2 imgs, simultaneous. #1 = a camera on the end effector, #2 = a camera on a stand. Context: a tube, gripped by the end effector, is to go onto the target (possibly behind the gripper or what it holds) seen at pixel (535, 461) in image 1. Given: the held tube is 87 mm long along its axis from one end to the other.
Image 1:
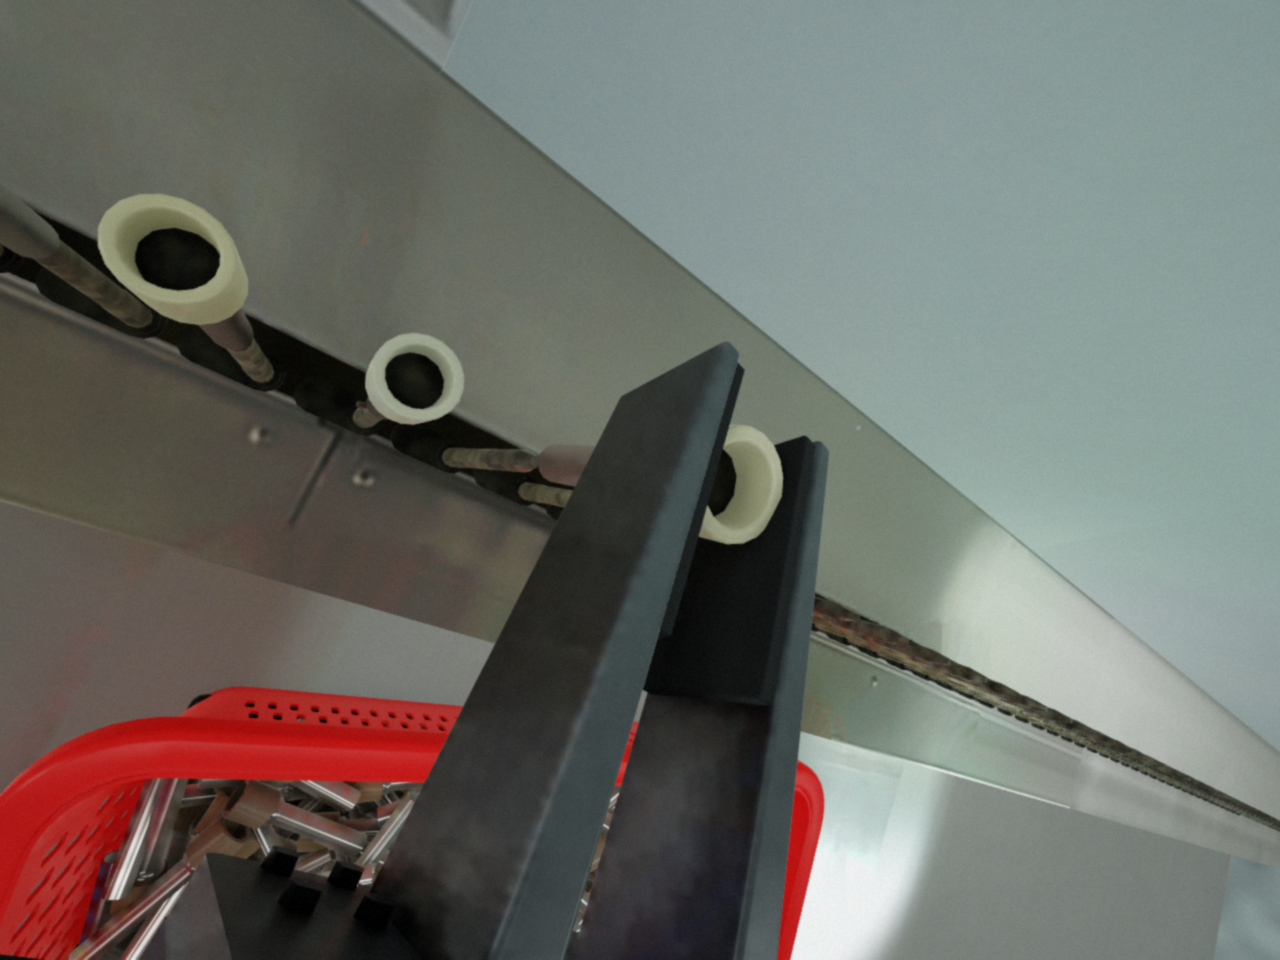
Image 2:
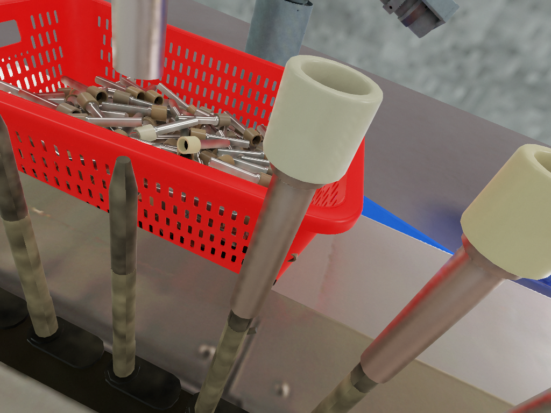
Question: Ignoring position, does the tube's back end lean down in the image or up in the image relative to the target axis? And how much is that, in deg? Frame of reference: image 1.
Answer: Down, 1 deg
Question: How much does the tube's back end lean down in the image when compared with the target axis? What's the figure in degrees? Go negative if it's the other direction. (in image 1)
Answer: 1
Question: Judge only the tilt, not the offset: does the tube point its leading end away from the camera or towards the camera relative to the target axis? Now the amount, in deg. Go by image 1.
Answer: 0 deg
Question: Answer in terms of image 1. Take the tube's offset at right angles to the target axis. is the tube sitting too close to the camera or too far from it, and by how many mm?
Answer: too close to the camera, 3.8 mm
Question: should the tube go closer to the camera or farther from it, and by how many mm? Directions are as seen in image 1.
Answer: farther from the camera, 3.8 mm
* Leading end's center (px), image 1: (556, 463)
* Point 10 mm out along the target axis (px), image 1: (545, 461)
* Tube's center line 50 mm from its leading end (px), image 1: (636, 472)
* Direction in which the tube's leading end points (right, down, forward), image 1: [-0.52, -0.07, 0.85]
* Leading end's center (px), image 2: (138, 69)
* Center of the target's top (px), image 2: (123, 159)
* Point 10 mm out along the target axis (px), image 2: (123, 131)
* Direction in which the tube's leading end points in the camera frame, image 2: [-0.27, 0.75, 0.61]
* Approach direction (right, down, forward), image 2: [-0.27, 0.73, 0.63]
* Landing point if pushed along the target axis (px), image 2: (136, 161)
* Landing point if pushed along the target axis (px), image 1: (525, 461)
